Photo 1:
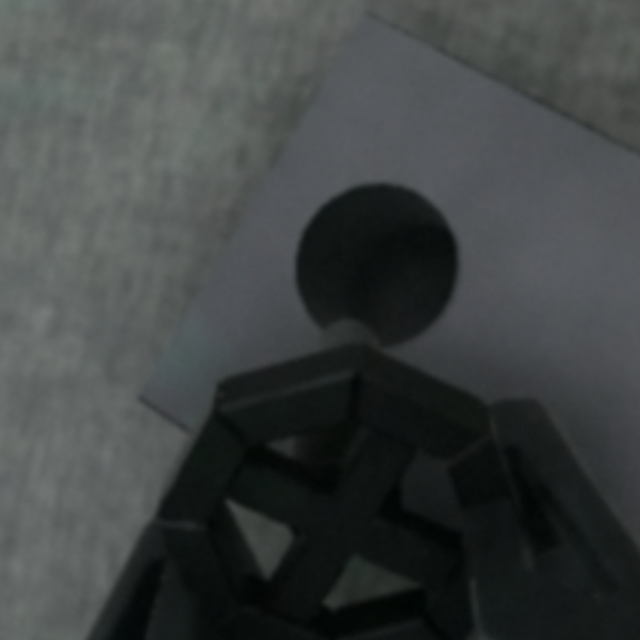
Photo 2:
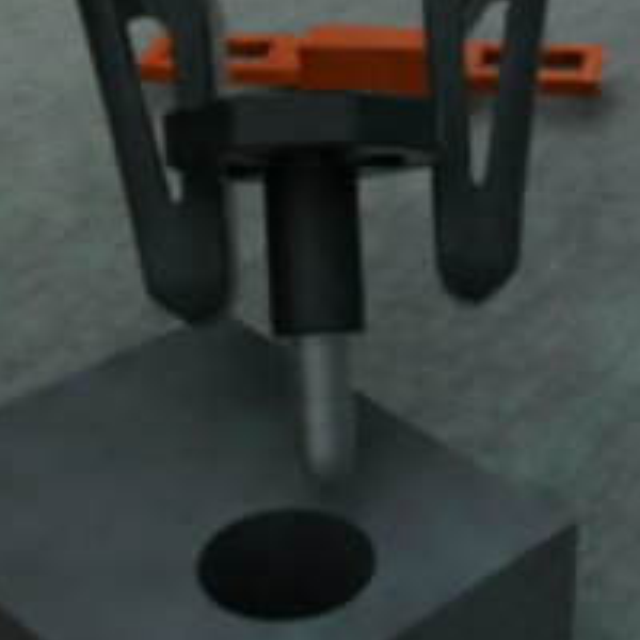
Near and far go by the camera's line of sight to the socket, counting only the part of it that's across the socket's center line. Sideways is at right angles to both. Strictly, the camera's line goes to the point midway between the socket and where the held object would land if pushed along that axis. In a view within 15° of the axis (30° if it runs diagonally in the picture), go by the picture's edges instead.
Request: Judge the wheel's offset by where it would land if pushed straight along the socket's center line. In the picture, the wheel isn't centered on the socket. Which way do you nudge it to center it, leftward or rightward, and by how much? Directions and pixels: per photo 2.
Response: Leftward, 3 mm
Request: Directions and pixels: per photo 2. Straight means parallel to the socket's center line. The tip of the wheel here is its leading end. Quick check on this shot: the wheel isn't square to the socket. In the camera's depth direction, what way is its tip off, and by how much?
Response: Toward the camera, 35°
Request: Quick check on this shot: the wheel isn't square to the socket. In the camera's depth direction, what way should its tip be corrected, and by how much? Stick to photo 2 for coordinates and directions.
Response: Away from the camera, 35°
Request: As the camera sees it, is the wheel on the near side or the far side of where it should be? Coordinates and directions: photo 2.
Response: the far side
